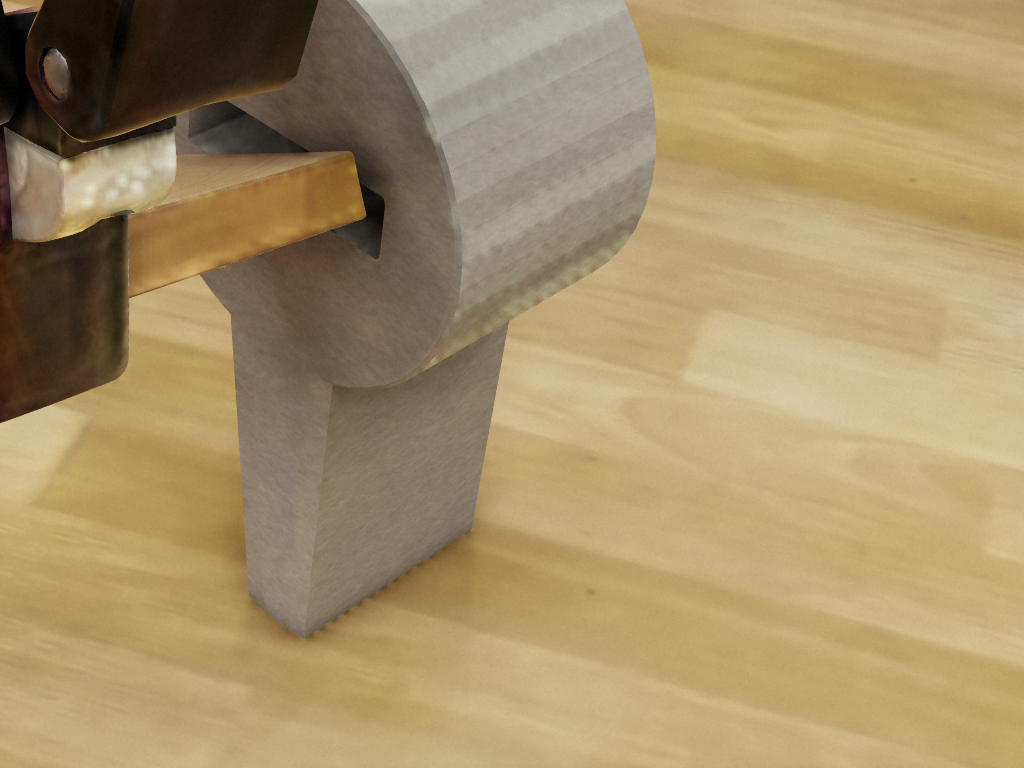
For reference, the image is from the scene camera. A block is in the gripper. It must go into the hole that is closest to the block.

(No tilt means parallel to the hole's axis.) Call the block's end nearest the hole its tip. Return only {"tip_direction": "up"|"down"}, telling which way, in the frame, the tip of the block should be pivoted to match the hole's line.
{"tip_direction": "up"}
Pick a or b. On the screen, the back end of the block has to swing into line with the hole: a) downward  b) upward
a
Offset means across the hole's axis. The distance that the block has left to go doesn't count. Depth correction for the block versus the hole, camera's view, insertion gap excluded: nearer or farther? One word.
farther
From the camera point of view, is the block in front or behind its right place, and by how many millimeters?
In front, 2.8 mm
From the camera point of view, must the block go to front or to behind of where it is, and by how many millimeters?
To behind, 2.8 mm
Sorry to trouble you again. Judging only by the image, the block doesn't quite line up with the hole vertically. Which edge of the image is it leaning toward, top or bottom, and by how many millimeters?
Bottom, 1.4 mm
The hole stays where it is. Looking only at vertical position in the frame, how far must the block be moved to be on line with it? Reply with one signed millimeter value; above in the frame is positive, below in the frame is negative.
+1.4 mm
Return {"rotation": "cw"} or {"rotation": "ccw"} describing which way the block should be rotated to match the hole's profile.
{"rotation": "cw"}
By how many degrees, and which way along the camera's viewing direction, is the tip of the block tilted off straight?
4° away from the camera
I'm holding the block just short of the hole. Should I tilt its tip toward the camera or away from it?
Toward the camera.
